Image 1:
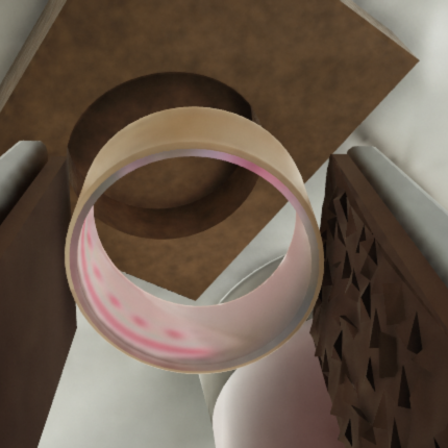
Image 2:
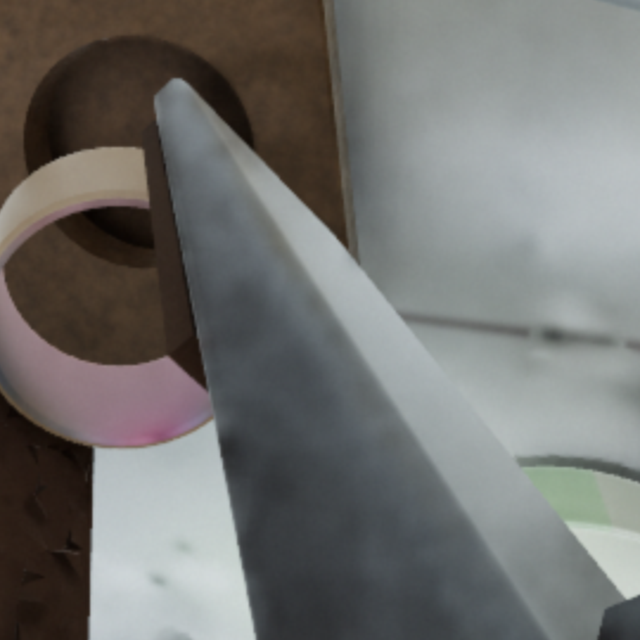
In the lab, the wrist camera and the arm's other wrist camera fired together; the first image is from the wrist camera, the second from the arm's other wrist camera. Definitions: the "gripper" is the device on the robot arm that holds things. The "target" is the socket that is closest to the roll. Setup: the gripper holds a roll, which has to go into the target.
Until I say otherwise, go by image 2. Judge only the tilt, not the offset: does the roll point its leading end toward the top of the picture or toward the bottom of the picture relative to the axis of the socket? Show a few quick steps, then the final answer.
Leading end at (118, 263)
10 mm back along its center line: (118, 299)
If it were straight, that would be at (89, 291)
The difference has a component of 6.4 px toward the bottom of the picture
At about 8.22 px/mm, that's 6.4 / 8.22 = 0.8 mm
Its back end leans asin(0.8 / 10) = 5° that way, so its leading end points toward the top of the picture
Answer: Up

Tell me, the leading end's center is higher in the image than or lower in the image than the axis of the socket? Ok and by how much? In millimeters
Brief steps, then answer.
Leading end at (118, 263), socket at (133, 152)
Gap along the axis ≈ 29.6 mm
Pushed straight in, it lands at (181, 204)
Its miss has a component of 47.9 px toward the bottom of the picture
Scale that way ≈ 6.31 px/mm
Offset = 47.9 / 6.31 = 7.6 mm
Answer: 7.6 mm lower

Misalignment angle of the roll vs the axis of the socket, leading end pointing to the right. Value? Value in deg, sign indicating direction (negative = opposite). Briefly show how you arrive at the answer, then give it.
Leading end at (118, 263)
10 mm back along its center line: (118, 299)
If it were straight, that would be at (89, 291)
The difference has a component of 27.0 px to the right
At about 8.35 px/mm, that's 27.0 / 8.35 = 3.2 mm
Its back end leans asin(3.2 / 10) = 19° that way, so its leading end points to the left
Answer: -19

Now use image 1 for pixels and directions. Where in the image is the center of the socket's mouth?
(166, 164)

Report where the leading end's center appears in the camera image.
(192, 218)

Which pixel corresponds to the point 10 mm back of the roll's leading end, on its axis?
(192, 248)

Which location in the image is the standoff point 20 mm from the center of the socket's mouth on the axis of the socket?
(182, 233)

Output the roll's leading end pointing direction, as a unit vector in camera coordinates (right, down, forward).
[0.04, -0.39, 0.92]

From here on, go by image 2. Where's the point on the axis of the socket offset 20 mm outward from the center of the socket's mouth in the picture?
(87, 182)

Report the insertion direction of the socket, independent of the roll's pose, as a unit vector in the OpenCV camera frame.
[0.34, -0.28, 0.90]

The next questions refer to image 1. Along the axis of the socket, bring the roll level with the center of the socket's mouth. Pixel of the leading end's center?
(165, 113)
